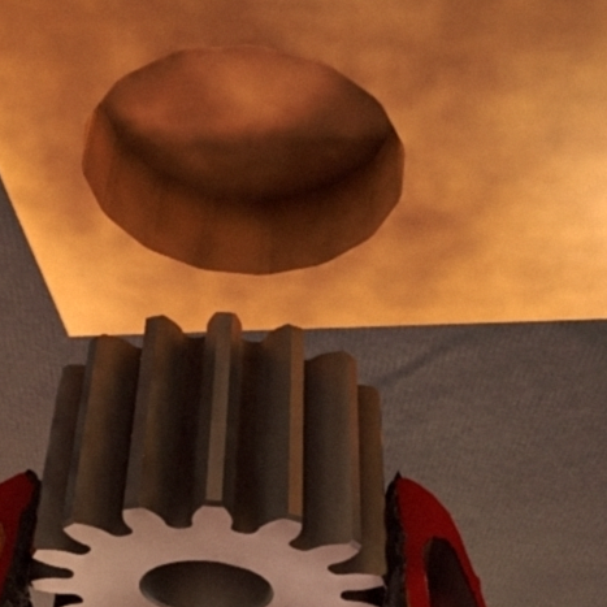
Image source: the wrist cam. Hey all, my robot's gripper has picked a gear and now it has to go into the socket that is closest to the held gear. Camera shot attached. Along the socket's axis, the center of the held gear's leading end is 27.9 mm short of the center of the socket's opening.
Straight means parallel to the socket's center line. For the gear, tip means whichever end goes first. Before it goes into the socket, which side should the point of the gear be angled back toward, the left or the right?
It should be angled back toward the right.
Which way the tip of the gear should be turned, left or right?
It should be turned to the right.
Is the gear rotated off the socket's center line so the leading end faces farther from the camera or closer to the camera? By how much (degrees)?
0°
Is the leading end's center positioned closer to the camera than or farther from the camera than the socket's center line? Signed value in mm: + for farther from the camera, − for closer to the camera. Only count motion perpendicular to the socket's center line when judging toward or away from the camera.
16
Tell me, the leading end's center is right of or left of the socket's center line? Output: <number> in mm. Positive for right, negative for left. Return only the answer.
0
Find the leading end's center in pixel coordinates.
[218, 407]
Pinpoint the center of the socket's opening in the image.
[241, 171]
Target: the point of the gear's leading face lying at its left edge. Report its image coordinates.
[56, 394]
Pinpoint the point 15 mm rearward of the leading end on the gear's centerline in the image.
[211, 511]
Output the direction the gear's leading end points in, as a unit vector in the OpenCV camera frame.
[0.07, -0.76, 0.64]
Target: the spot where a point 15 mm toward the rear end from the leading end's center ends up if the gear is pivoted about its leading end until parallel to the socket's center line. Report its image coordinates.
[208, 510]
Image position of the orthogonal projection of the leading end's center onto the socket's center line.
[225, 336]
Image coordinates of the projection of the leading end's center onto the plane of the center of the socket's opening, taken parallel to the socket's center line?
[233, 247]
